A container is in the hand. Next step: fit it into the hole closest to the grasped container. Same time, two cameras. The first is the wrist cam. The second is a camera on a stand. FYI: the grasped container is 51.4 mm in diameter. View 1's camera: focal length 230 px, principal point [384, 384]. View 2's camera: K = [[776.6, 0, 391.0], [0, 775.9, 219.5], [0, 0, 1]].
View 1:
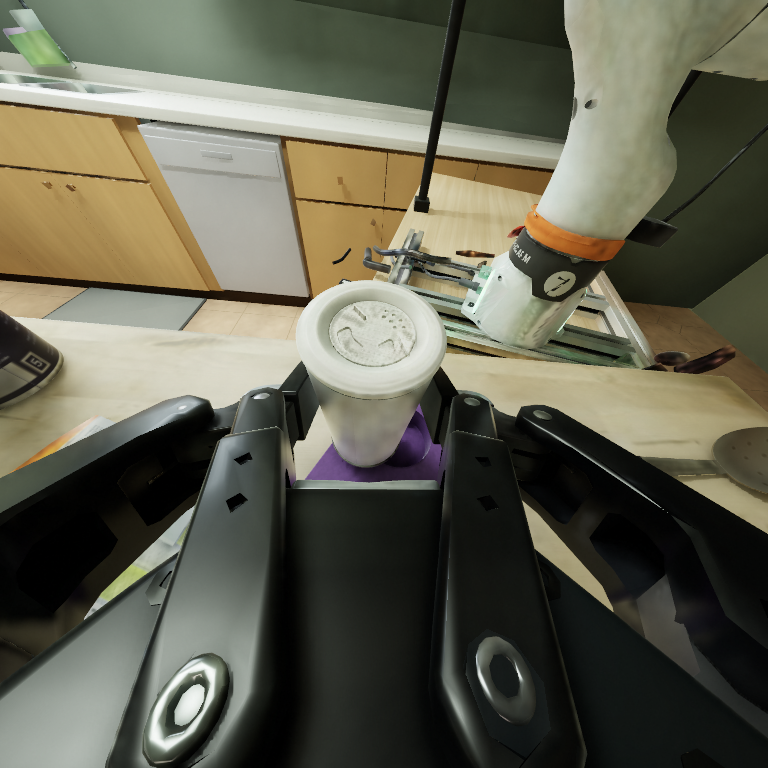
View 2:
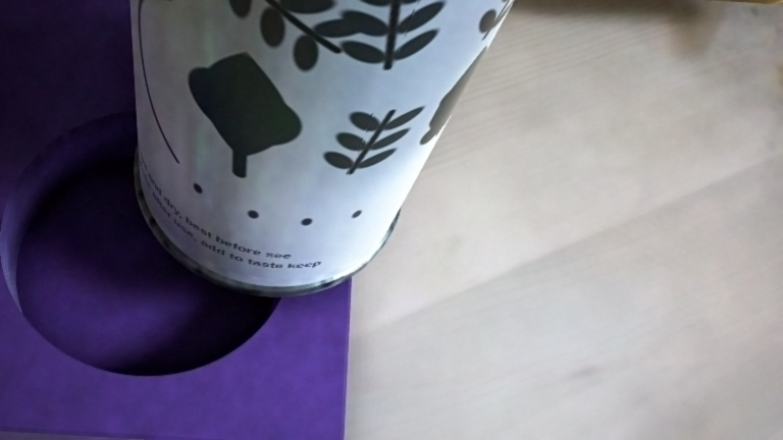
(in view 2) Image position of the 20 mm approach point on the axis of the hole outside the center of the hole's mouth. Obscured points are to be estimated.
[158, 194]
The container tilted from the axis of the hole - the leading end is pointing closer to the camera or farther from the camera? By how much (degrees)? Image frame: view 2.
closer, 6°
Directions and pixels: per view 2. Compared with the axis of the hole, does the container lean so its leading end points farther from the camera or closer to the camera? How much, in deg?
closer, 6°
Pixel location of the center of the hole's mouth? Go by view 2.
[155, 235]
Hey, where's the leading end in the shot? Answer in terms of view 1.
[366, 431]
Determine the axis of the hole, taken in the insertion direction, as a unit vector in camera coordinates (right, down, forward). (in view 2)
[-0.29, 0.35, 0.89]
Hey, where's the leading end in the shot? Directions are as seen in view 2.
[273, 174]
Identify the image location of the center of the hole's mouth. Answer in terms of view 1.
[398, 432]
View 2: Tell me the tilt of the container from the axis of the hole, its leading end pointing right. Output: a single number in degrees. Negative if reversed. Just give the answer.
3
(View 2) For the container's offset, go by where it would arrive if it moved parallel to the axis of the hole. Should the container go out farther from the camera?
No
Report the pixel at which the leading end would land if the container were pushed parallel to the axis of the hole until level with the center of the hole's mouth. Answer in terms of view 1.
[366, 434]
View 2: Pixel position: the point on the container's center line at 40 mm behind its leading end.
[304, 40]
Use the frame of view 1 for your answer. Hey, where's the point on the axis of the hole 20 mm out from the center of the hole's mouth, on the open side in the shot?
[402, 420]
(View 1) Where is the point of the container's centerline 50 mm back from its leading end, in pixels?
[368, 403]
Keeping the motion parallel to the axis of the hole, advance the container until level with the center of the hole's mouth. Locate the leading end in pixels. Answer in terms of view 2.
[269, 184]
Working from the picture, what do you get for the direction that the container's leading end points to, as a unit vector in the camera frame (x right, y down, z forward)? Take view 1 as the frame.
[-0.09, 0.50, 0.86]
